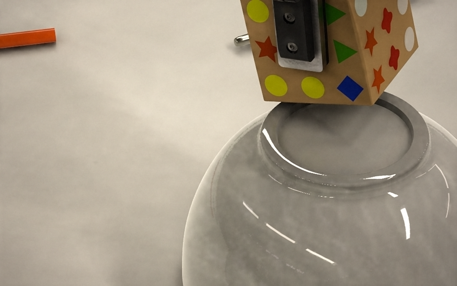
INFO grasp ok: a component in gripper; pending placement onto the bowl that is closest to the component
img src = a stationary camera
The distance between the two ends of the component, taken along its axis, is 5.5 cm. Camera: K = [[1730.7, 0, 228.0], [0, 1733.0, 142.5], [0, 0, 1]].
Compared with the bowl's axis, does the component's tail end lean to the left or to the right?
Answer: left
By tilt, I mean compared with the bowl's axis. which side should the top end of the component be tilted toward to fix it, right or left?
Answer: right
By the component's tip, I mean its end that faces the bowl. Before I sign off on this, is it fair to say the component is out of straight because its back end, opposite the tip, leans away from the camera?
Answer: Yes
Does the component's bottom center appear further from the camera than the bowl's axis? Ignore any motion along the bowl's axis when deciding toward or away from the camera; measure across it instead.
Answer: yes
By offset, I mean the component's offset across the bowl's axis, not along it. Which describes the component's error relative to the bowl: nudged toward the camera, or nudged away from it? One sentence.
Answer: It's nudged away from the camera.
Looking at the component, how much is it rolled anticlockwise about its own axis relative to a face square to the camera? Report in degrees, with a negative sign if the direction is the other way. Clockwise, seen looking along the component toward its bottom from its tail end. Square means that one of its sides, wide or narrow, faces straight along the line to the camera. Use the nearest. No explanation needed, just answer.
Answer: -30
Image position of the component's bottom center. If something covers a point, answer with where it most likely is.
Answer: (342,75)
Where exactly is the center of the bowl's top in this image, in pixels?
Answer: (344,137)
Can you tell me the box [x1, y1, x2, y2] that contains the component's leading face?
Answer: [264, 46, 420, 107]
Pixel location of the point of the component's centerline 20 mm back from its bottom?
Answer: (333,36)
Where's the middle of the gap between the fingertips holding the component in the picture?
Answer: (331,40)
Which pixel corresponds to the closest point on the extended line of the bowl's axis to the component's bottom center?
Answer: (344,118)
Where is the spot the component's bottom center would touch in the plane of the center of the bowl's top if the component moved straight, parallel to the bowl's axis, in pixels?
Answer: (342,94)
